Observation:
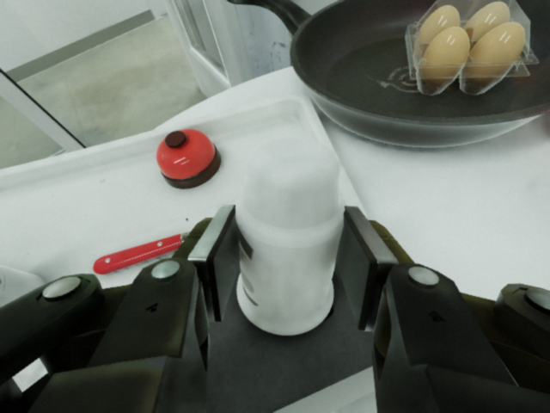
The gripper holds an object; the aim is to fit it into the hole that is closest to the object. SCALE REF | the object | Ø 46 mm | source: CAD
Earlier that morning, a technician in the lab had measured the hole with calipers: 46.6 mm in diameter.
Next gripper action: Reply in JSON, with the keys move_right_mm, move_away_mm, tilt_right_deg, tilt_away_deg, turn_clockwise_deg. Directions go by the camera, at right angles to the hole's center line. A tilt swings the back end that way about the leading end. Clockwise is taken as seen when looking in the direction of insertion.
{"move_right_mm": 3.8, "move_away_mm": 4.3, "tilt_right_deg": 0, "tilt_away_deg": 0, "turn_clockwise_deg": 0}
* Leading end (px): (284, 286)
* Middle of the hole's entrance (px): (292, 282)
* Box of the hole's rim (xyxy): [246, 248, 340, 329]
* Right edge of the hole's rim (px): (340, 287)
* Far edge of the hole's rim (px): (294, 248)
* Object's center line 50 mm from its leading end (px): (289, 202)
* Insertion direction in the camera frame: [-0.01, 0.80, 0.60]
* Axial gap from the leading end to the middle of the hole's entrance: 2.6 mm
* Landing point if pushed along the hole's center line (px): (284, 289)
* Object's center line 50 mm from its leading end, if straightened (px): (289, 202)
